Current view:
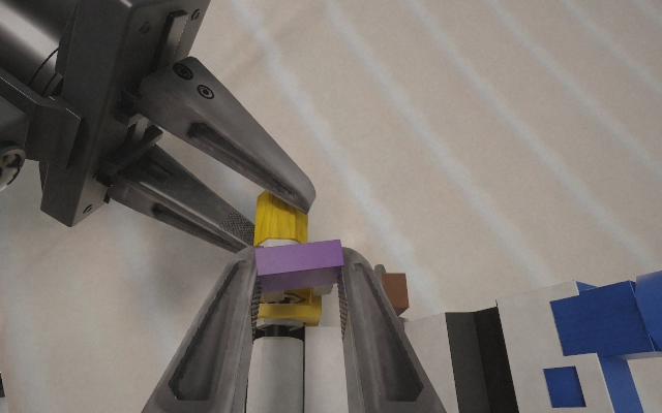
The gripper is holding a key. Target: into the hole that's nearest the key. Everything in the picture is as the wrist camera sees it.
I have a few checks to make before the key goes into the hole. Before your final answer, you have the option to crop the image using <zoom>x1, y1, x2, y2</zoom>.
<zoom>180, 150, 380, 350</zoom>
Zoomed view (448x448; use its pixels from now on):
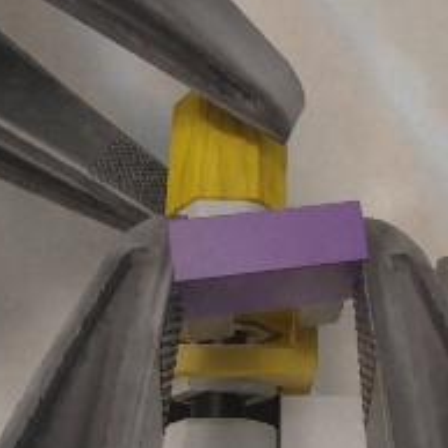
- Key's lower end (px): (262,325)
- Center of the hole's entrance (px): (219,327)
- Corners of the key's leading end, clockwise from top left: (192,326), (328,309), (331,324), (193,342)
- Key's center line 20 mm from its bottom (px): (264,291)
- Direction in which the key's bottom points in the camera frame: [-0.09, 0.44, 0.89]
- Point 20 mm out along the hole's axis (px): (216,292)
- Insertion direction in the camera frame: [-0.09, 0.45, 0.89]
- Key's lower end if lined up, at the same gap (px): (219,326)
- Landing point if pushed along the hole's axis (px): (262,326)
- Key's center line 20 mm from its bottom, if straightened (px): (264,290)

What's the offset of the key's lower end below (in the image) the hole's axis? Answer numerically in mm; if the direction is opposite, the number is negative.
0

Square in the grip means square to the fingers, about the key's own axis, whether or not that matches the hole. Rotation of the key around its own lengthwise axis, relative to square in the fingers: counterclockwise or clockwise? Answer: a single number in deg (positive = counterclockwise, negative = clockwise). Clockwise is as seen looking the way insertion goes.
+9

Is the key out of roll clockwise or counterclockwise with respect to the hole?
Counterclockwise

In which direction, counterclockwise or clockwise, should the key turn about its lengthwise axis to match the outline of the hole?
Clockwise

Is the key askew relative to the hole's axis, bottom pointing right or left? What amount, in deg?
0 deg
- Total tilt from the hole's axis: 0 deg
